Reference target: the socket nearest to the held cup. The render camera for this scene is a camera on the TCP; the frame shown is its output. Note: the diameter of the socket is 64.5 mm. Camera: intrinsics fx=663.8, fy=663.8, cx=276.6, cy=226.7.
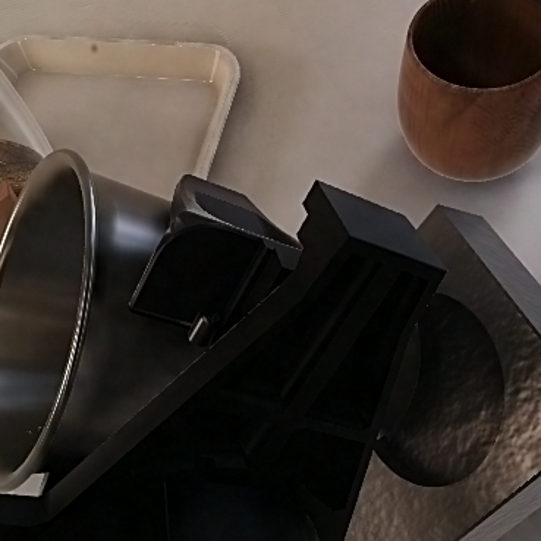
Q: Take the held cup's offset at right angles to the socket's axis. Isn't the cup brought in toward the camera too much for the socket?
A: No

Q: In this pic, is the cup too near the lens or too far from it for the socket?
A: Too far

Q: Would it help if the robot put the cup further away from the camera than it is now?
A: No

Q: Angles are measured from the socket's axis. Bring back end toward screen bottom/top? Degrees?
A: Toward screen bottom, 3°

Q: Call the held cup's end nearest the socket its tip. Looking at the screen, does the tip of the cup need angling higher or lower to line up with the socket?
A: Higher

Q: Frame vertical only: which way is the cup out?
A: Toward the top

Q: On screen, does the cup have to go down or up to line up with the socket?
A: Down
